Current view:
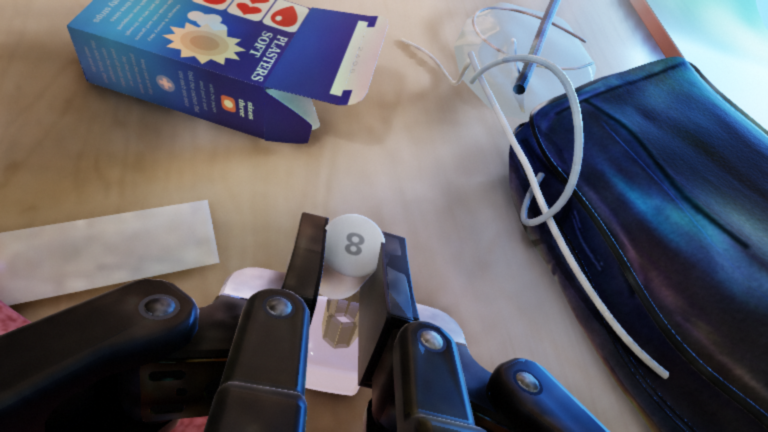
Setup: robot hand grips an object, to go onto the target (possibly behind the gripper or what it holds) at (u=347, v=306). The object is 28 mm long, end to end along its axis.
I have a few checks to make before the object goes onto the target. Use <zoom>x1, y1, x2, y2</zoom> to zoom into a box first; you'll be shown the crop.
<zoom>280, 180, 460, 360</zoom>
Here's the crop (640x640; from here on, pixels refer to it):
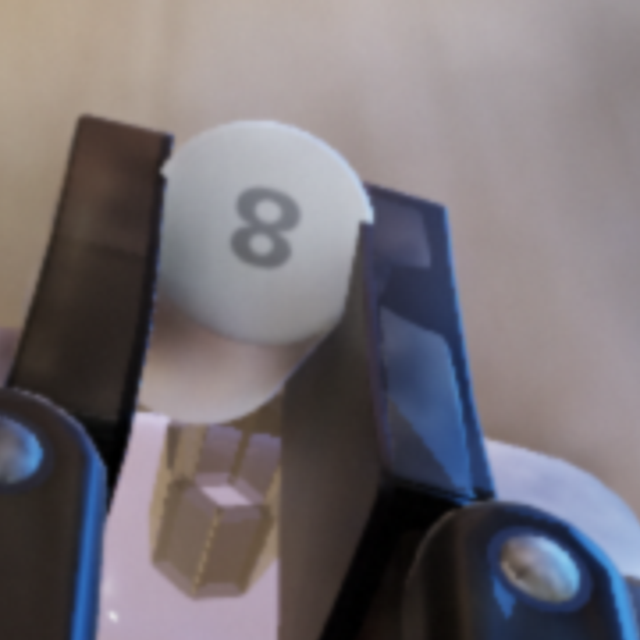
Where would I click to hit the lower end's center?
[200, 323]
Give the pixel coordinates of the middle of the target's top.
[240, 450]
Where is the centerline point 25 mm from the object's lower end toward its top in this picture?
[257, 238]
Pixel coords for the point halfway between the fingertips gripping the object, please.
[234, 260]
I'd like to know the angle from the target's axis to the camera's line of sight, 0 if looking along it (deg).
21.1 degrees
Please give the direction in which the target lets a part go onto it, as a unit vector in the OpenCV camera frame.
[-0.18, 0.52, 0.84]
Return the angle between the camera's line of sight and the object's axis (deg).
17.4 degrees
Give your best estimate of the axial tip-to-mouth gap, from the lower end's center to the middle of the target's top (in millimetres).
6 mm
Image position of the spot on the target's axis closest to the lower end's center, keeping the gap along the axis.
[247, 424]
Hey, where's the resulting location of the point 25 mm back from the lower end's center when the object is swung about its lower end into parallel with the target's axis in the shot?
[230, 183]
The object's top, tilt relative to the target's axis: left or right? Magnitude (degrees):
Right, 6.8 degrees
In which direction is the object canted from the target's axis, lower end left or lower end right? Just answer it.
Left
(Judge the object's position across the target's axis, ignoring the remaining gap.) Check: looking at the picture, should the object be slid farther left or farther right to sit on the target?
Farther right
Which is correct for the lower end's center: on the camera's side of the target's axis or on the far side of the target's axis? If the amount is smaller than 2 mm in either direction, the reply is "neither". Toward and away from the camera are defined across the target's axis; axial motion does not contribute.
Far side
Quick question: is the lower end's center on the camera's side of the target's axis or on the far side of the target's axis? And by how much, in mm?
Far side, 8 mm
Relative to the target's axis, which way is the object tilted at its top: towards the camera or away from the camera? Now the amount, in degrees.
Towards, 8.5 degrees
